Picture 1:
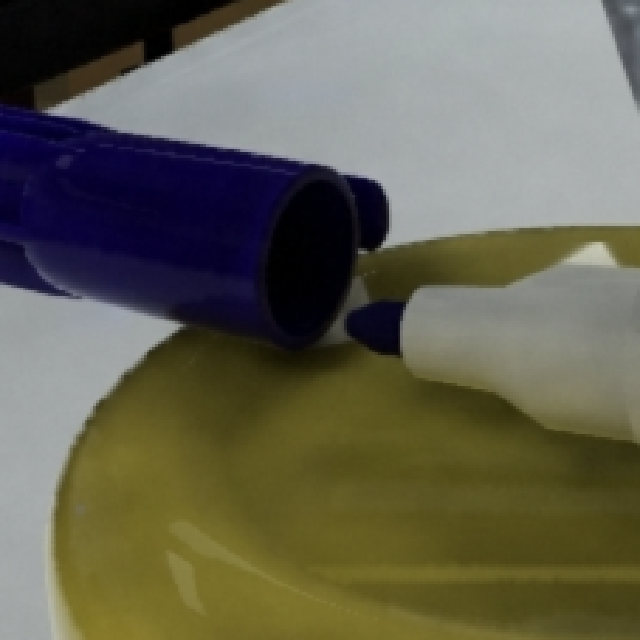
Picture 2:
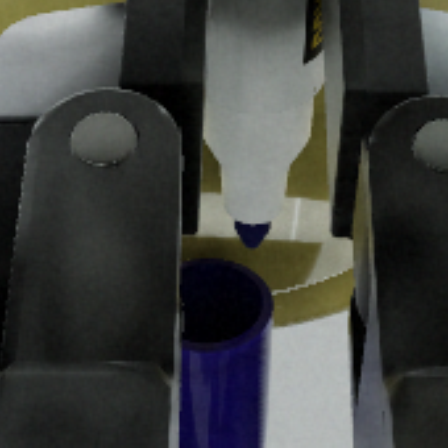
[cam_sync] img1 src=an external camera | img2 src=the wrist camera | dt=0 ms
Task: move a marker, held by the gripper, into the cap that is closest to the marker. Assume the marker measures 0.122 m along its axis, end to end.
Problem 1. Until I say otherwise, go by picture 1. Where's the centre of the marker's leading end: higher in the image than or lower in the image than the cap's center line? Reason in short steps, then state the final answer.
Leading end at (346, 323), cap at (310, 258)
Gap along the axis ≈ 6.7 mm
Pushed straight in, it lands at (277, 307)
Its miss has a component of 54.7 px down in the image
Scale that way ≈ 12.14 px/mm
Offset = 54.7 / 12.14 = 4.5 mm
Answer: lower
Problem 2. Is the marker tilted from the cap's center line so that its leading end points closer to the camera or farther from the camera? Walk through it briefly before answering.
Leading end at (346, 323)
20 mm back along its center line: (567, 346)
If it were straight, that would be at (570, 374)
The difference has a component of 6.7 px closer to the camera
At about 5.71 px/mm, that's 6.7 / 5.71 = 1.2 mm
Its back end leans asin(1.2 / 20) = 3° that way, so its leading end points farther from the camera
Answer: farther
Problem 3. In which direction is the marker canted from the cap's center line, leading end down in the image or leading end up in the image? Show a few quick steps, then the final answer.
Leading end at (346, 323)
20 mm back along its center line: (567, 346)
If it were straight, that would be at (570, 374)
The difference has a component of 26.8 px up in the image
At about 13.45 px/mm, that's 26.8 / 13.45 = 2.0 mm
Its back end leans asin(2.0 / 20) = 6° that way, so its leading end points down in the image
Answer: down
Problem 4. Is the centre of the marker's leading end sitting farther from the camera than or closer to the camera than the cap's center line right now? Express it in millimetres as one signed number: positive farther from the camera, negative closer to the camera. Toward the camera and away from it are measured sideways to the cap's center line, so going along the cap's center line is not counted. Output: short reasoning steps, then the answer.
Picture 1: leading end at (346, 323), cap at (310, 258)
Picture 2: leading end at (251, 245), cap at (207, 302)
Let g be the gap along the axis, d the offset away from picture 1's camera, and s the offset downward in picture 1
s ≈ 4.5 mm
In picture 1 it looks 3.8 mm out along the axis: 0.85 g + 0.53 d - 0.01 s = 3.8
In picture 2 it looks 5.2 mm across the axis (right is positive): -0.88 d + 0.47 s = 5.2
Solving: g = 6.7 mm, d = -3.5 mm
Answer: -3.5
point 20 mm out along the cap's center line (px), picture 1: (522, 303)
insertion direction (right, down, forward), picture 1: [-0.81, -0.11, 0.57]
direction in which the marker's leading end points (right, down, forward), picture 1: [-0.79, 0.00, 0.61]
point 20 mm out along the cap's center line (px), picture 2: (209, 169)
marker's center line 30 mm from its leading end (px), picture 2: (258, 55)
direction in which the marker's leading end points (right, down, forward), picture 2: [-0.04, 0.83, 0.55]
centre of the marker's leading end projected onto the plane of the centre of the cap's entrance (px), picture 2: (250, 288)
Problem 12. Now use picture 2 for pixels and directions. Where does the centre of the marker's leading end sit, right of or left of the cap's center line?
right
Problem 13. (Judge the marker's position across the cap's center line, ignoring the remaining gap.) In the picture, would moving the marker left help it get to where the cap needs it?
Yes
